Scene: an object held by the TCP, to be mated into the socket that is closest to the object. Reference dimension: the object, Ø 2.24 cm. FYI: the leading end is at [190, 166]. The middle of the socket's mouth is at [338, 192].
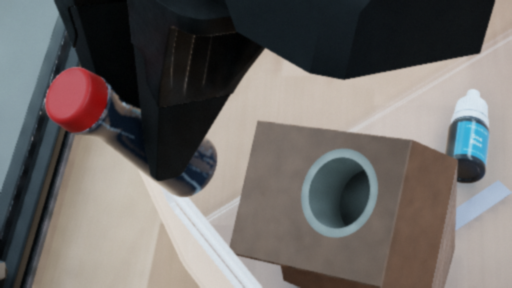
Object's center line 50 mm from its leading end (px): [94, 110]
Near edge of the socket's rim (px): [368, 201]
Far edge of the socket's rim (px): [310, 184]
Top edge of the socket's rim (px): [349, 158]
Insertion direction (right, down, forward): [0.59, 0.21, 0.78]
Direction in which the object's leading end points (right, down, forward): [0.53, 0.35, 0.77]
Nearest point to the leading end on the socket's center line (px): [229, 156]
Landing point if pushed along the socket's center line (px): [302, 200]
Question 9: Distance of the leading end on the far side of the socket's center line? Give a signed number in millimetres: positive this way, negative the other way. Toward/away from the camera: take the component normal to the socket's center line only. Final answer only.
15
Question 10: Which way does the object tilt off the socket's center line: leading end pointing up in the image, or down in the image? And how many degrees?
Down, 9°
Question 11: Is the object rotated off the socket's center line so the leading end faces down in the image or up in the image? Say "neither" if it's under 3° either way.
Down
